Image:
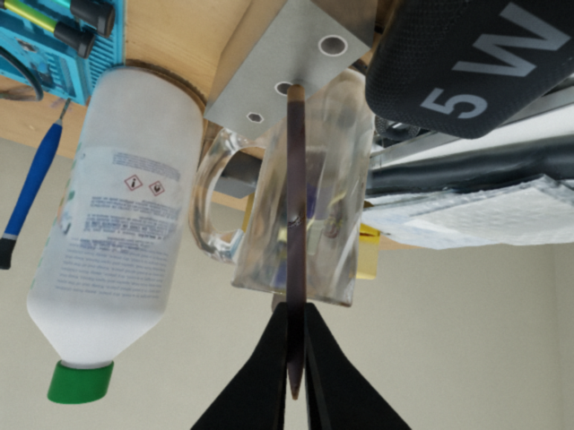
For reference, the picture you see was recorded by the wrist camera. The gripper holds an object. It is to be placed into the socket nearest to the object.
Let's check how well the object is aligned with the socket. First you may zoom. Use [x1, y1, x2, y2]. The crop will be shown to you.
[260, 50, 370, 160]
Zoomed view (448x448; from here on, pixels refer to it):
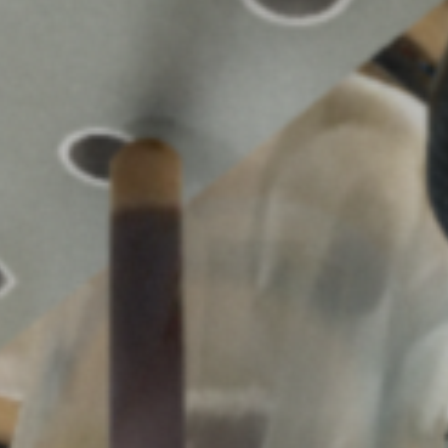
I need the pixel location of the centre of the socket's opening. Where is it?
(106, 158)
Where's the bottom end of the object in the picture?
(146, 153)
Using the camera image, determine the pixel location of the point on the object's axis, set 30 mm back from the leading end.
(146, 401)
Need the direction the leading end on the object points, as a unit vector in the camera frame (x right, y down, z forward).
[0.01, -0.97, 0.25]
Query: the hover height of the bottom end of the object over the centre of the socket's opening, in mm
2.8 mm
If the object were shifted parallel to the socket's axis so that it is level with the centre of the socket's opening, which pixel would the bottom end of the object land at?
(150, 132)
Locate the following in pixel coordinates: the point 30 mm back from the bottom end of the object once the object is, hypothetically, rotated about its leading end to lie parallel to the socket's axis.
(98, 396)
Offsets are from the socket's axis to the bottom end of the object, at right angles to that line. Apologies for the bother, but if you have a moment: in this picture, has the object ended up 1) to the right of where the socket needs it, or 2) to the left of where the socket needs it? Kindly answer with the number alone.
1
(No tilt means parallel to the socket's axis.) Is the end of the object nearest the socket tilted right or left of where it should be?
left
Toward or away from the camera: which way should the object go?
Away from the camera
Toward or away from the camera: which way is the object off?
Toward the camera
